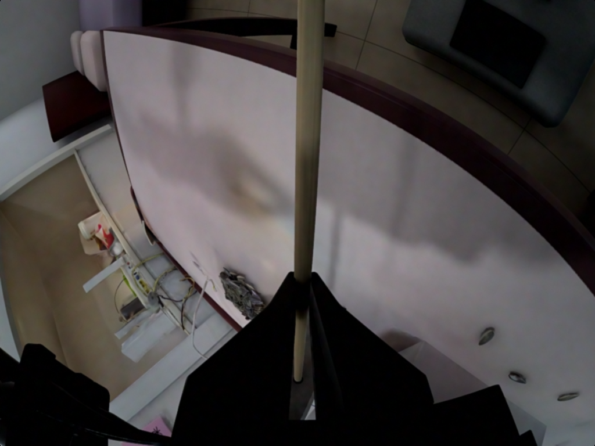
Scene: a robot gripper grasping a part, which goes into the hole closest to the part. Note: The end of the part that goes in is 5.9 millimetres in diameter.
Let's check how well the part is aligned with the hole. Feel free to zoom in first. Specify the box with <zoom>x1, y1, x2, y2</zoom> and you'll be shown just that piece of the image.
<zoom>250, 340, 350, 440</zoom>
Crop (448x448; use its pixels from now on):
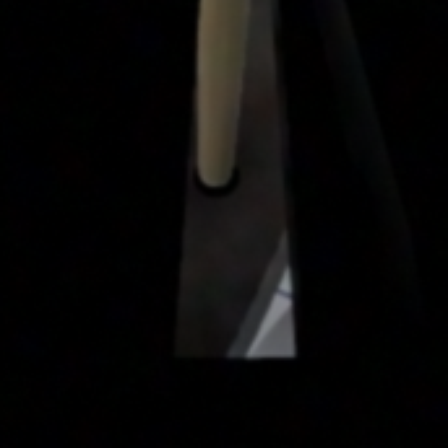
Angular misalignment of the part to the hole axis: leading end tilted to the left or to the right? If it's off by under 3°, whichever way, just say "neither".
Left
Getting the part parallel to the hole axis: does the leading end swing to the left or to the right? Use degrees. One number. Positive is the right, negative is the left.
5
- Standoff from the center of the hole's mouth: 12.1 mm
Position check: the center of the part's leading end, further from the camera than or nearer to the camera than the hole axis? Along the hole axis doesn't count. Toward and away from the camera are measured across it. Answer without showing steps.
Nearer
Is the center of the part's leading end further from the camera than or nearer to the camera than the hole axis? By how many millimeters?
3.2 mm nearer
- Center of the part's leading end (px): (215, 174)
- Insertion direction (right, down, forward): [0.06, 0.78, 0.62]
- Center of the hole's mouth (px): (216, 176)
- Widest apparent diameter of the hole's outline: 42 px
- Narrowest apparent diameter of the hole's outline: 37 px
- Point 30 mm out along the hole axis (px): (206, 125)
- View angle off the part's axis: 22°
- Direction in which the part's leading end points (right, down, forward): [-0.02, 0.84, 0.55]
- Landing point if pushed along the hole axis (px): (219, 192)
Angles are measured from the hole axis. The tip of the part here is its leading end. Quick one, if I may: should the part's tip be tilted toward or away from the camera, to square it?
Away
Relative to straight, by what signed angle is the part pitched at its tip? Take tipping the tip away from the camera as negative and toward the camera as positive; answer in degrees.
+4°
